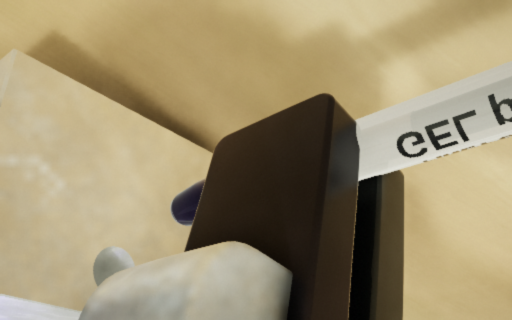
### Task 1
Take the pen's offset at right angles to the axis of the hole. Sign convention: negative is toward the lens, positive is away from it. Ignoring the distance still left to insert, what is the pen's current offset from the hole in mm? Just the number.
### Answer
-3.6

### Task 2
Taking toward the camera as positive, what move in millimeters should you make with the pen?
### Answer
-3.6 mm

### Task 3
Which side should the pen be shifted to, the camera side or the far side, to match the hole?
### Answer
The far side, 3.6 mm.

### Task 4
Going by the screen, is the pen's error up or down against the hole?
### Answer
The error is up on the screen.

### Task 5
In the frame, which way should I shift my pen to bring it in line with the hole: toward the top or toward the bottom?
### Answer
bottom
